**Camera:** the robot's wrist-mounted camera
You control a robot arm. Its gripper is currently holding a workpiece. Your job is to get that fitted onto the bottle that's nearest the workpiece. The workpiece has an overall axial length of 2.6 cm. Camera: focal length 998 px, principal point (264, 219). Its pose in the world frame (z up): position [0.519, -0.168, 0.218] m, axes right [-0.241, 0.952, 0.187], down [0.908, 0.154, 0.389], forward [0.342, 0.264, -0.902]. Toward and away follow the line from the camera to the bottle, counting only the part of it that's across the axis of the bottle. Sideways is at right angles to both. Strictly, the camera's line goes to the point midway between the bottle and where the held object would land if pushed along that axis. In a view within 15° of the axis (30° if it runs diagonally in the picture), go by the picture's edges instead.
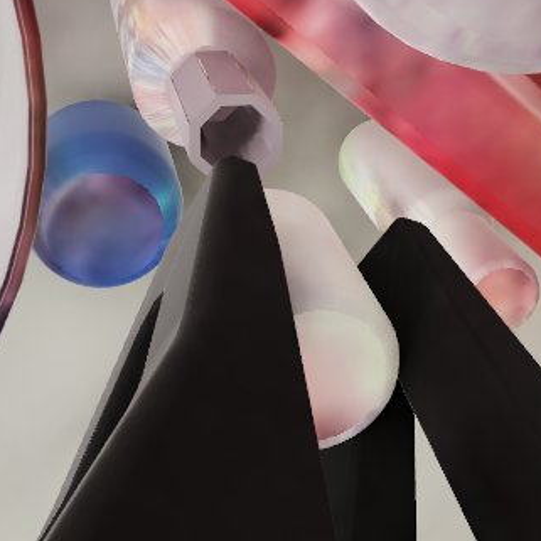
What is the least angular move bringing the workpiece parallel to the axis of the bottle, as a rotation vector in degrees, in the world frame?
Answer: [0, 0, 0]

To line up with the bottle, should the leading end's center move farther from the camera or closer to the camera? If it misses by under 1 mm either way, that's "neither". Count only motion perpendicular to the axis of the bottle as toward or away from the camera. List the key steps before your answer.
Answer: Leading end at (260, 254), bottle at (236, 140)
Gap along the axis ≈ 19.7 mm
Pushed straight on, it lands at (232, 190)
Its miss has a component of 43.8 px farther from the camera
Scale that way ≈ 7.27 px/mm
Offset = 43.8 / 7.27 = 6.0 mm
So: Closer

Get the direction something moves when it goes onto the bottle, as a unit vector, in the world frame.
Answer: [0.00, 0.00, -1.00]

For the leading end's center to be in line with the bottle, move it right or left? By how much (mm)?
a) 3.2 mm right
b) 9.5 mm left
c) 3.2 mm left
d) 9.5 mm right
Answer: a

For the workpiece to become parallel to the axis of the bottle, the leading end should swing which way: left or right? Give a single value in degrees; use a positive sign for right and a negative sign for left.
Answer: 0

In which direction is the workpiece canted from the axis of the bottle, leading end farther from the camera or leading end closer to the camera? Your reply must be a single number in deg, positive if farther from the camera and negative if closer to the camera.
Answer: 0

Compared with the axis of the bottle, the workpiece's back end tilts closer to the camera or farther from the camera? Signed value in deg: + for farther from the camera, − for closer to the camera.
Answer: 0

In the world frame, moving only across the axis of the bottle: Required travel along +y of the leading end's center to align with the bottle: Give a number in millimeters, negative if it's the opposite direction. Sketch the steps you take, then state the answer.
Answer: Move right ≈ 3.2 mm, along [-0.60, 0.80, 0.00]
Move farther from the camera ≈ -6.0 mm, along [0.80, 0.60, 0.00]
y: 3.2 × 0.8 + -6.0 × 0.6 = -1.0 mm
So: -1.0

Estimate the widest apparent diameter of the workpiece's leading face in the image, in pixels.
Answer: 151 px

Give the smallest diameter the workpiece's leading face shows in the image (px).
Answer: 134 px

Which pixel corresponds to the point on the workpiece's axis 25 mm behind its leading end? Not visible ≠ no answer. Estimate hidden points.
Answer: (310, 372)

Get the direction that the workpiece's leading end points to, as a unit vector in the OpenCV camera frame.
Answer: [-0.18, -0.39, 0.90]

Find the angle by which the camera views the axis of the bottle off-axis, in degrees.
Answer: 21°

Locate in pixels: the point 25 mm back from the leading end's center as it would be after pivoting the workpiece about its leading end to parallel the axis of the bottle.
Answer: (312, 373)
